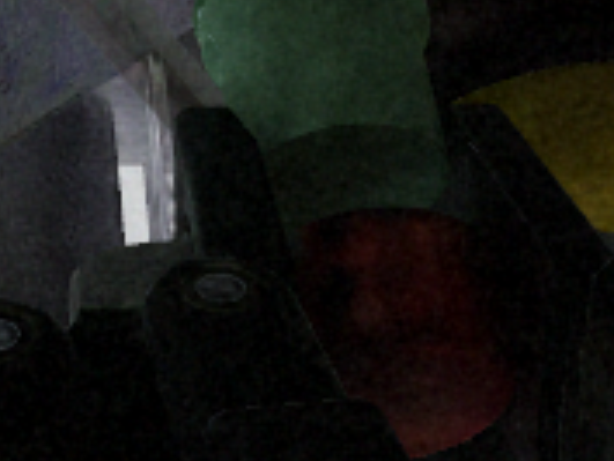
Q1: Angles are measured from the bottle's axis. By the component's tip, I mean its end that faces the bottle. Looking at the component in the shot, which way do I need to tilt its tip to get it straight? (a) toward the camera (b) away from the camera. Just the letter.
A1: a
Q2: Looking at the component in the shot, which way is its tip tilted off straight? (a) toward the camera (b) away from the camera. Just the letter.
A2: b
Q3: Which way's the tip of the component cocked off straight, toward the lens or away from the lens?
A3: Away
